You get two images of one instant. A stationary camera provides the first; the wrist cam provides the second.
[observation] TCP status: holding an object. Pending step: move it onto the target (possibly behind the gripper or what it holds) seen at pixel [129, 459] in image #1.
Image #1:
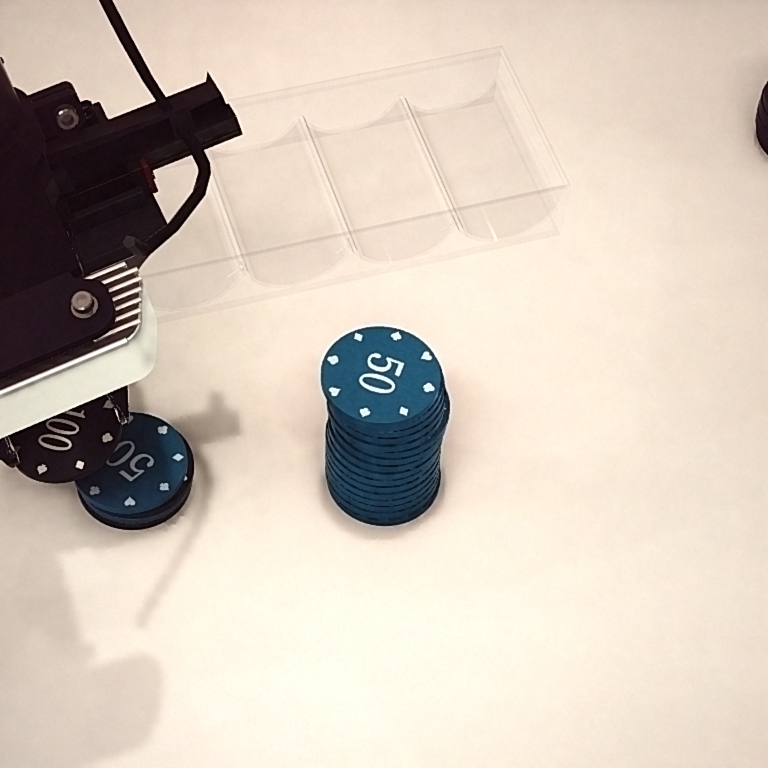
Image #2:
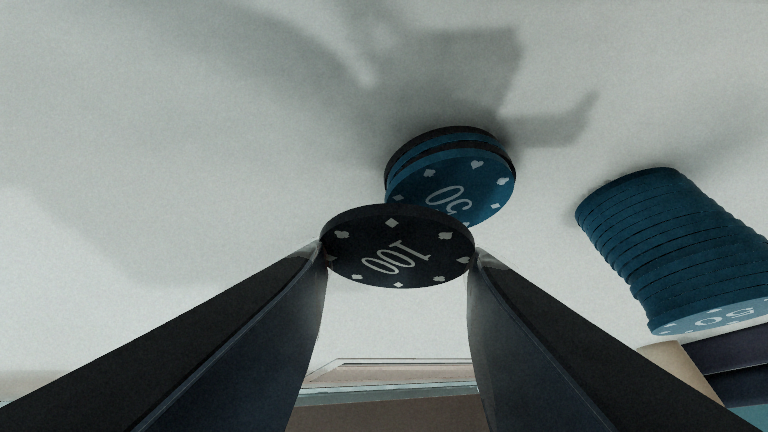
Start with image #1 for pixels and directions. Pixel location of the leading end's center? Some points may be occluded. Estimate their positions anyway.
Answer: (64, 431)

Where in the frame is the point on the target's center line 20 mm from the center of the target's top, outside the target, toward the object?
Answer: (125, 425)

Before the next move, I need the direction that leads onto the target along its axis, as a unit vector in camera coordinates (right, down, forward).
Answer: [-0.04, 0.58, 0.81]

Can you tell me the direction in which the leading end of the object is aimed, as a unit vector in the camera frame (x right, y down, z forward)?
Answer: [0.12, 0.53, 0.84]

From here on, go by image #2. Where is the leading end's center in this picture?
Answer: (396, 248)

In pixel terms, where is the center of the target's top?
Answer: (449, 201)

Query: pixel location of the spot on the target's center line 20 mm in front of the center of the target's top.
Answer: (466, 262)

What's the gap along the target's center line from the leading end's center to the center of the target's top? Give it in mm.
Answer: 17.0 mm

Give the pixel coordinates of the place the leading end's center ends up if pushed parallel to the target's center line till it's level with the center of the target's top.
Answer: (387, 194)

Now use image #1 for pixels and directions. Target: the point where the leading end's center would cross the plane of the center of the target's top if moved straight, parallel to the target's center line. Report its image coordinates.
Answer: (68, 460)

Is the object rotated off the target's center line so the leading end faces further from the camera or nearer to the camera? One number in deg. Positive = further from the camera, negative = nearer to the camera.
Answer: 1.7

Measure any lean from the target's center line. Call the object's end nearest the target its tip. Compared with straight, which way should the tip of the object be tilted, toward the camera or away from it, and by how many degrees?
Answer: Toward the camera, 1.7°

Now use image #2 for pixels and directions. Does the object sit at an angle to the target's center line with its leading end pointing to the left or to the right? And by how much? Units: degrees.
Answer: right, 9.9 deg

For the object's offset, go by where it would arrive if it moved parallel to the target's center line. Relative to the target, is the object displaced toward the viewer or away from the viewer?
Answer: Toward the viewer

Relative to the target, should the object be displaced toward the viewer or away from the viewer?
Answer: Away from the viewer
